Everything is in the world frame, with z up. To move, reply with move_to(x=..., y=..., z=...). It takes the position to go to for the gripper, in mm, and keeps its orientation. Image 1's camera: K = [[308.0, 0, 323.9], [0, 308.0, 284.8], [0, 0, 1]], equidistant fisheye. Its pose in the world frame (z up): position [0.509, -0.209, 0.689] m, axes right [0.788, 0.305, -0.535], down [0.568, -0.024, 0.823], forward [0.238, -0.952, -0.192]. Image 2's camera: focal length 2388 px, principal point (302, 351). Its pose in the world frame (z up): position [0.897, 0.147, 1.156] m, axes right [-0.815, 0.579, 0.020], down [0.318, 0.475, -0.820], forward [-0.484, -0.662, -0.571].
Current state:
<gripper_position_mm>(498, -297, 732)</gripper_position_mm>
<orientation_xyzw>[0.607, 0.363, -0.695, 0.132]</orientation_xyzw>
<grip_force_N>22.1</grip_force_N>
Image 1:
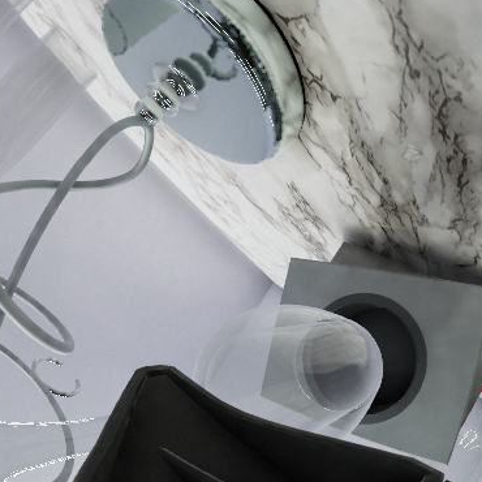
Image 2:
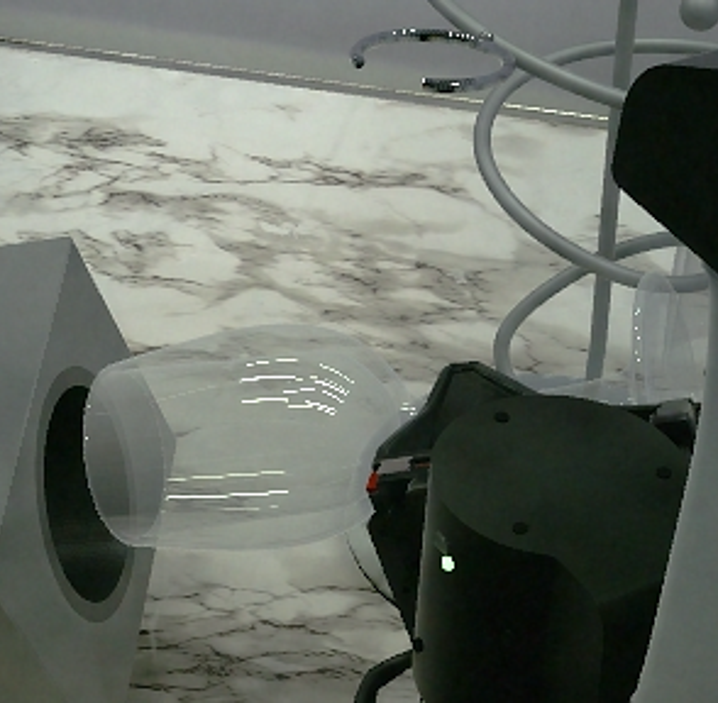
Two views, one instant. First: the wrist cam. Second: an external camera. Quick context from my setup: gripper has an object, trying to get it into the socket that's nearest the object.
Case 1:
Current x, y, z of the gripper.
(498, -297, 732)
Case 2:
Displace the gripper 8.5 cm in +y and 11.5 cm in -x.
move_to(x=383, y=-212, z=732)
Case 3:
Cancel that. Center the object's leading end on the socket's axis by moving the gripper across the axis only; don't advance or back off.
move_to(x=502, y=-290, z=724)
